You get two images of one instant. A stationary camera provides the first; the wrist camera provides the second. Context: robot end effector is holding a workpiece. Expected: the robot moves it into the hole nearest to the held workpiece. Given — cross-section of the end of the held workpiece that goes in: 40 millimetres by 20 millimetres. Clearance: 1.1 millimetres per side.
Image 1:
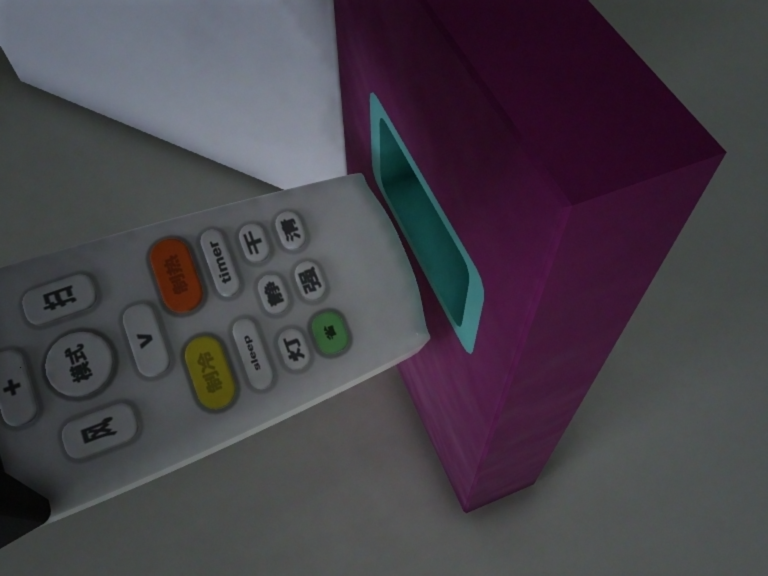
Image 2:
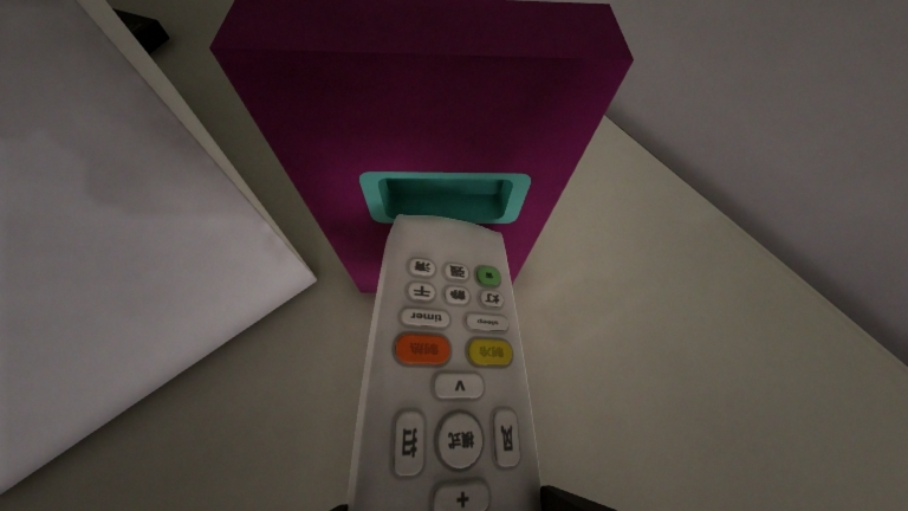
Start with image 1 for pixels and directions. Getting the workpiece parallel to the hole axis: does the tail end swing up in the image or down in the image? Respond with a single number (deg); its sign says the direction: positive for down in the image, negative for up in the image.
-1
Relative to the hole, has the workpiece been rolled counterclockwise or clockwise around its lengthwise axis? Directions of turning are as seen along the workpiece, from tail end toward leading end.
clockwise
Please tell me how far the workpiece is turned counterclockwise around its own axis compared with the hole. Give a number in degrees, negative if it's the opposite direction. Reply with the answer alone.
-19
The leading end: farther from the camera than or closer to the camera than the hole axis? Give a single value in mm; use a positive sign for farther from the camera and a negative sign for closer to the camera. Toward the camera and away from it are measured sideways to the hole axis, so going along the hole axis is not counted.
10
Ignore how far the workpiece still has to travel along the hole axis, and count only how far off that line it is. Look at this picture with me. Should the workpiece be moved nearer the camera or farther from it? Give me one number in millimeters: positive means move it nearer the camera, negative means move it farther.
+10 mm
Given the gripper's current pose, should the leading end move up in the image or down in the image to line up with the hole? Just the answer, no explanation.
up
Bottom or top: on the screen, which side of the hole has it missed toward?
bottom
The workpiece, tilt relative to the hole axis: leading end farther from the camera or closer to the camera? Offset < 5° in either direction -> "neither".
neither
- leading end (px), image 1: (401, 260)
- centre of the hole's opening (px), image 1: (419, 221)
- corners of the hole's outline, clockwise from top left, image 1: (379, 111), (471, 271), (460, 332), (380, 183)
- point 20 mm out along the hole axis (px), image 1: (325, 252)
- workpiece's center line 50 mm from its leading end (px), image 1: (173, 343)
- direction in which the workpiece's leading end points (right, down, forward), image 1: [0.92, -0.34, 0.17]
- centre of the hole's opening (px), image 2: (445, 200)
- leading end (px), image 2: (444, 229)
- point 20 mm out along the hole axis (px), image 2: (446, 254)
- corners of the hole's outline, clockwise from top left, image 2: (375, 177), (515, 179), (502, 219), (386, 218)
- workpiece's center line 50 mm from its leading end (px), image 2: (445, 377)
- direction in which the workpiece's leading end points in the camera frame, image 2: [-0.02, -0.90, 0.43]
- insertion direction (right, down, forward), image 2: [-0.02, -0.89, 0.45]
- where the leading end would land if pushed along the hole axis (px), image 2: (444, 220)
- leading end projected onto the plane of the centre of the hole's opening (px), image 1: (417, 255)
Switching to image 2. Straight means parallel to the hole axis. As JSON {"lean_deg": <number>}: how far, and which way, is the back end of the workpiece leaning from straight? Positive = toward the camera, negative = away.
{"lean_deg": -2}
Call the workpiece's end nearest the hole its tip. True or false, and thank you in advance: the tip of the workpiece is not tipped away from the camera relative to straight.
True
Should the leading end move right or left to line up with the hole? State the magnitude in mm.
0 mm
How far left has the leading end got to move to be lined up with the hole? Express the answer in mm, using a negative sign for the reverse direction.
0
